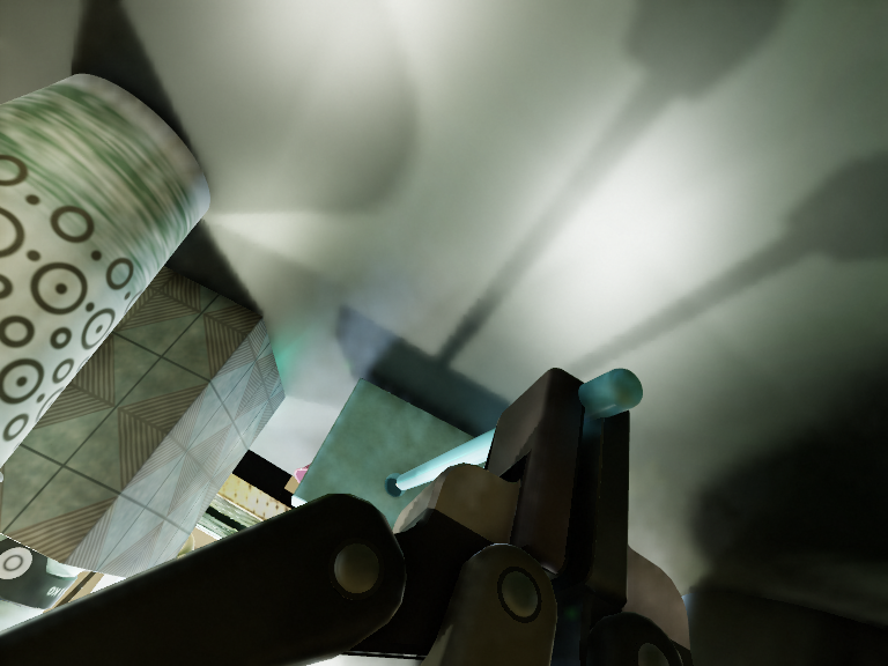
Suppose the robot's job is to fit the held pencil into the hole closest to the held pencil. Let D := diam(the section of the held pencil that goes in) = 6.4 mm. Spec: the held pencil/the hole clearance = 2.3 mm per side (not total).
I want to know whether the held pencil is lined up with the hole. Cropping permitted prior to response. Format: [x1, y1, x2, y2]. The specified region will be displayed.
[310, 450, 430, 570]
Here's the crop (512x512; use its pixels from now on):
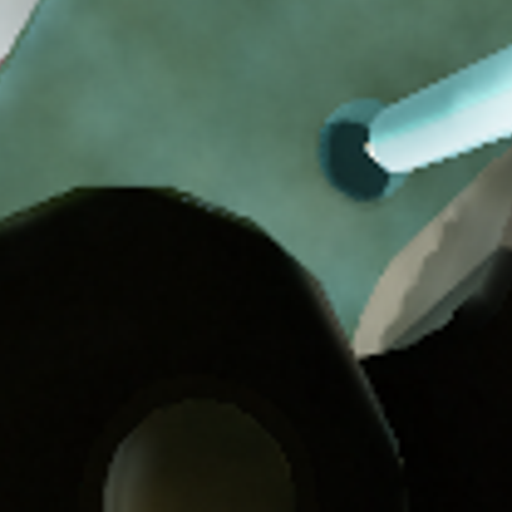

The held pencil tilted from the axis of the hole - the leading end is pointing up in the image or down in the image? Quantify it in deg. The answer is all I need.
up, 4°

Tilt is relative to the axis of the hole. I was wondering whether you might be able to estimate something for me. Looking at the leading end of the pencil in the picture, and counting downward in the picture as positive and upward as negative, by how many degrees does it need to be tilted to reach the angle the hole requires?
+4°

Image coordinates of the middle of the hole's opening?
(366, 149)

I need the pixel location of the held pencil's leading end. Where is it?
(372, 149)

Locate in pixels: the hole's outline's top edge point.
(368, 98)

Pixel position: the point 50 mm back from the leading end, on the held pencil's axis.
(489, 100)

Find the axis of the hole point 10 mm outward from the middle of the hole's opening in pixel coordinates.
(384, 133)

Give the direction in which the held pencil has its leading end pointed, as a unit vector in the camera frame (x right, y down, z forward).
[-0.30, 0.37, 0.88]

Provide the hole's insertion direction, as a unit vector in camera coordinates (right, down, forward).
[-0.28, 0.44, 0.85]

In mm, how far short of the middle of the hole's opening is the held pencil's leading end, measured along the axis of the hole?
Unclear when looking along the axis: about 0 to 22 mm. A side view would help.

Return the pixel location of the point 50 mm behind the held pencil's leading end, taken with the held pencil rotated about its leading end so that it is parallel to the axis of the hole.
(482, 56)

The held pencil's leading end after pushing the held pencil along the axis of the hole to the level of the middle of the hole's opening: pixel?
(370, 151)
